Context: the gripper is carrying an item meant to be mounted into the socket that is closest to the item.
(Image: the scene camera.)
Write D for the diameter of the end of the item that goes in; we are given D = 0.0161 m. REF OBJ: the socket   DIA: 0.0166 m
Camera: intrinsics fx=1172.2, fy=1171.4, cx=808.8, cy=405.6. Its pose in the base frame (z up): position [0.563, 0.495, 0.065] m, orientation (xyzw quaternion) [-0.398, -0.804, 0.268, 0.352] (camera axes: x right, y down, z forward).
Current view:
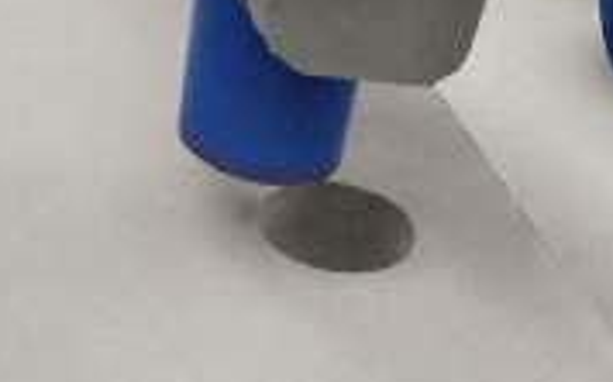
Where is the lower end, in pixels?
(261, 145)
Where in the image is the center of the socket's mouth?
(338, 224)
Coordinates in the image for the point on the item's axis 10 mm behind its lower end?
(274, 62)
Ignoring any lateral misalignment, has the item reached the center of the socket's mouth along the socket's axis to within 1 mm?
No
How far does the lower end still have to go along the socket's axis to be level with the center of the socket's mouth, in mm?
8 mm
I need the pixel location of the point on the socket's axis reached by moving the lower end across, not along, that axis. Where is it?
(346, 166)
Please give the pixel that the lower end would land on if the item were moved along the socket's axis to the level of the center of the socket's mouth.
(256, 205)
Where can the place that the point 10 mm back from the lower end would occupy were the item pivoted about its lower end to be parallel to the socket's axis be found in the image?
(268, 62)
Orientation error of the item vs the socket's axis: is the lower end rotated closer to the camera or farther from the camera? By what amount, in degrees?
2° closer
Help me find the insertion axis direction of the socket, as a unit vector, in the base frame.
[0.00, 0.00, -1.00]
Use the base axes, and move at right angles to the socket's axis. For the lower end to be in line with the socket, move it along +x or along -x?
-x
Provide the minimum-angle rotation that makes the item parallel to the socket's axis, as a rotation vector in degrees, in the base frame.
[1, 3, 0]
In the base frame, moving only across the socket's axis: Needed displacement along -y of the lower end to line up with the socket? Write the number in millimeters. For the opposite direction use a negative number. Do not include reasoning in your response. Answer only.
-7
